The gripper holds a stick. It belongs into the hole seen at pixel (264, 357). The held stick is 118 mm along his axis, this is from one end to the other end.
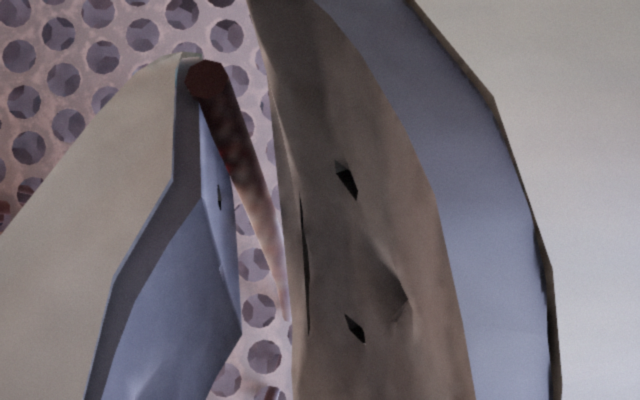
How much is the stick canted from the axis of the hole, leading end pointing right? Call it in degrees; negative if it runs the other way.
0
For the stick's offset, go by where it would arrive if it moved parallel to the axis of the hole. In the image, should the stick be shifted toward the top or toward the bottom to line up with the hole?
Toward the bottom
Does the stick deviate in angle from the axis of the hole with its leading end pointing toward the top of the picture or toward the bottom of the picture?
Down
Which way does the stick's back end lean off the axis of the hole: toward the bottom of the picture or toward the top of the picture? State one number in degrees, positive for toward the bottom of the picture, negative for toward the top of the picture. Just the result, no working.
-16
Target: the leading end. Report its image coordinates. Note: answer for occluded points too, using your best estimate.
[289, 315]
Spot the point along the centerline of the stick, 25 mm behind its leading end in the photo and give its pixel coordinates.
[282, 297]
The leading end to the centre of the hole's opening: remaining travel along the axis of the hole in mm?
Unclear when looking along the axis: about 0 to 11 mm. A look from the side would settle it.
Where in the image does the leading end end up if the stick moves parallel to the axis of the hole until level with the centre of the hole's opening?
[290, 313]
